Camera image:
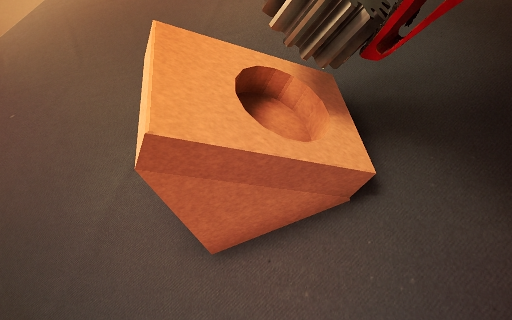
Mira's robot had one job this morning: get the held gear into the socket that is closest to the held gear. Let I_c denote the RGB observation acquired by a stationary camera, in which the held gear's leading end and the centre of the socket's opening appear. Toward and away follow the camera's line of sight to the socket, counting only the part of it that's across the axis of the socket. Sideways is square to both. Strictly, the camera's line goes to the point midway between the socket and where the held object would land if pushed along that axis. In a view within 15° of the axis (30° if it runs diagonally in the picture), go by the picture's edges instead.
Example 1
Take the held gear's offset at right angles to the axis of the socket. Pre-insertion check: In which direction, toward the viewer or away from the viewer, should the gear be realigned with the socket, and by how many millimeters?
Toward the viewer, 20 mm

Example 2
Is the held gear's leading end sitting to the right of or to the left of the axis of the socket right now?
Left

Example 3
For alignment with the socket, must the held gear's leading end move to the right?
Yes

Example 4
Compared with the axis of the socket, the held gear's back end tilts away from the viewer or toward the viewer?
Toward

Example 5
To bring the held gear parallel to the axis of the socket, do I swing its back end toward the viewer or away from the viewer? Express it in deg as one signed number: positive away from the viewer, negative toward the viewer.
3

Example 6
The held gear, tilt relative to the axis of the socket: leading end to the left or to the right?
Left

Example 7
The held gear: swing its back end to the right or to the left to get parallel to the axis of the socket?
Left
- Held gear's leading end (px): [304, 28]
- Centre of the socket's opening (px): [284, 101]
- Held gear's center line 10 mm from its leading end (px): [321, 8]
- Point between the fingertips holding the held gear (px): [328, 4]
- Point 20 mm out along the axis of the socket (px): [309, 61]
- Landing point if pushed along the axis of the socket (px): [280, 70]
